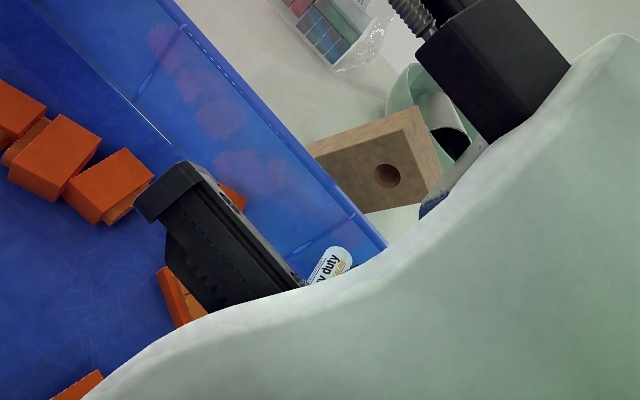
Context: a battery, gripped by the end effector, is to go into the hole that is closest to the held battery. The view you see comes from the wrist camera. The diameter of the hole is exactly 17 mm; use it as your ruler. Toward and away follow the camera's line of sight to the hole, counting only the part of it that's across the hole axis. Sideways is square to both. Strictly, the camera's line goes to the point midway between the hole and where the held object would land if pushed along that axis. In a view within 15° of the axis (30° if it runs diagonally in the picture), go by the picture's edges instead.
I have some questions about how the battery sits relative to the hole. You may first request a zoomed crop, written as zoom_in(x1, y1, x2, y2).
zoom_in(240, 130, 430, 320)
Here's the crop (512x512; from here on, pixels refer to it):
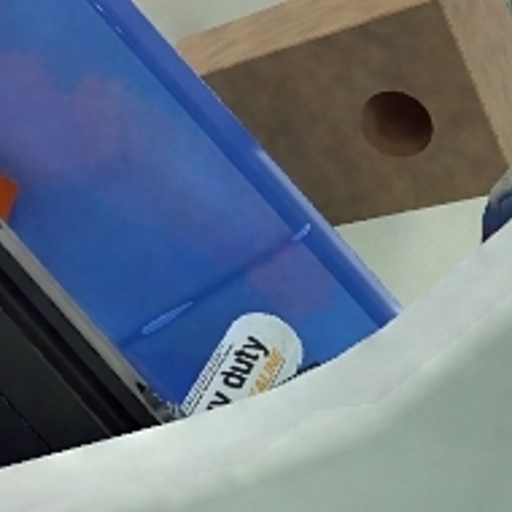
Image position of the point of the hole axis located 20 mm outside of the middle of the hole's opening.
(369, 169)
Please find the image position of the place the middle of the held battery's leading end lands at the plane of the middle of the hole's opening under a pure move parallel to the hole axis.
(379, 150)
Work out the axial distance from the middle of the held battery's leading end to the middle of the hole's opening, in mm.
70.2 mm
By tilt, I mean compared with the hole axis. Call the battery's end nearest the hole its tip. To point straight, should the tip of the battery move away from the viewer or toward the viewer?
toward
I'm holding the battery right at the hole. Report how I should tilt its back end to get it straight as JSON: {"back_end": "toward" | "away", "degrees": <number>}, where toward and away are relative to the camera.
{"back_end": "away", "degrees": 5}
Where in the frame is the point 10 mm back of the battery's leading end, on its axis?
(247, 378)
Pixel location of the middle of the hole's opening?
(395, 124)
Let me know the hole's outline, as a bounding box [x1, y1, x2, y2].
[359, 91, 432, 157]
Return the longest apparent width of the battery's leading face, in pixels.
79 px
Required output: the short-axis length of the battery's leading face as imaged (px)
58 px
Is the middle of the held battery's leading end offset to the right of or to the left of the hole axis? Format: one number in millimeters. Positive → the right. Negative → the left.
-0.3
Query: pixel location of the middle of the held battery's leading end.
(266, 343)
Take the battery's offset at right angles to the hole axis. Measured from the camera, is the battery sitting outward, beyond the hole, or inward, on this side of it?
Outward
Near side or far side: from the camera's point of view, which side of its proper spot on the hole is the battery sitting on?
Far side
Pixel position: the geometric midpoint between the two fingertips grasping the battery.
(169, 507)
